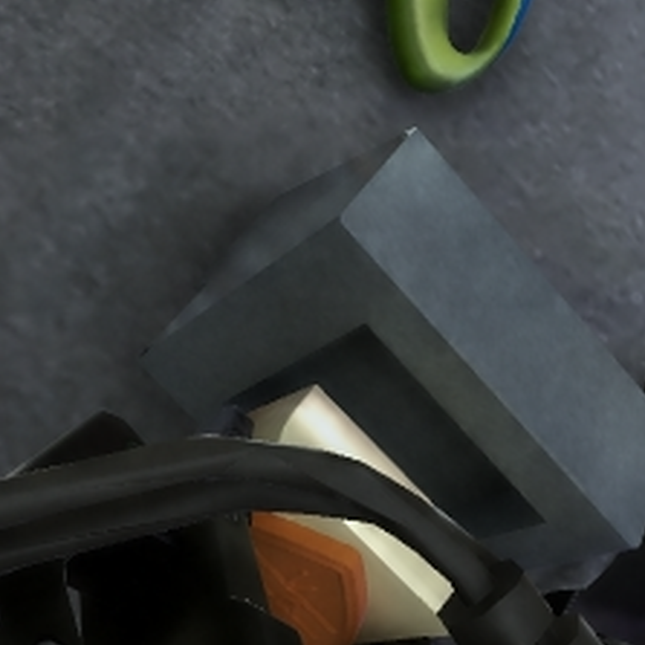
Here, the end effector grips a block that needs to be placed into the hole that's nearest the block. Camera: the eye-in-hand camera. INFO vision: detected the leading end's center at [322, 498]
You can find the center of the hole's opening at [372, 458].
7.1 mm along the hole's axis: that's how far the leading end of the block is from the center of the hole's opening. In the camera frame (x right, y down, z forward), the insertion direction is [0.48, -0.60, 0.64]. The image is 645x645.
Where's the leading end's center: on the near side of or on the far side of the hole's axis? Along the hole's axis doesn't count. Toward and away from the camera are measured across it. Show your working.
Leading end at [322, 498], hole at [372, 458]
Gap along the axis ≈ 7.1 mm
Pushed straight in, it lands at [338, 474]
Its miss has a component of 32.5 px to the far side
Scale that way ≈ 2.72 px/mm
Offset = 32.5 / 2.72 = 11.9 mm
Final answer: far side
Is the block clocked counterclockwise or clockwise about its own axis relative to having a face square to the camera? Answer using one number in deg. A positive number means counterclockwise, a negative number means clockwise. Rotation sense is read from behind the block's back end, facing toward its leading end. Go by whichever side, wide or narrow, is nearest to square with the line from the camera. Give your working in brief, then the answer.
Across its leading end, its midline runs from [238, 416] to [401, 576]
Square to the camera, that would run from [216, 438] to [431, 560]
So it's rolled about 27° clockwise
Final answer: -27
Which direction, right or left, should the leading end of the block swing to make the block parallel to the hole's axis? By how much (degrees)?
4° right
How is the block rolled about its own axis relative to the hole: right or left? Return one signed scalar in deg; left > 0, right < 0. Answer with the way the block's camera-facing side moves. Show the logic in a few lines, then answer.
Across its leading end, its midline runs from [238, 416] to [401, 576]
Matched to the hole, that would run from [234, 417] to [406, 575]
So it's rolled about 3° right
Final answer: -3
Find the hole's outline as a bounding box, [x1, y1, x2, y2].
[221, 322, 547, 565]
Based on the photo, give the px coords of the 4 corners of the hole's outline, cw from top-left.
[221, 402], [365, 322], [547, 522], [378, 565]
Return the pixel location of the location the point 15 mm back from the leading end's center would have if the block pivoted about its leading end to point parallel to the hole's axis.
[286, 552]
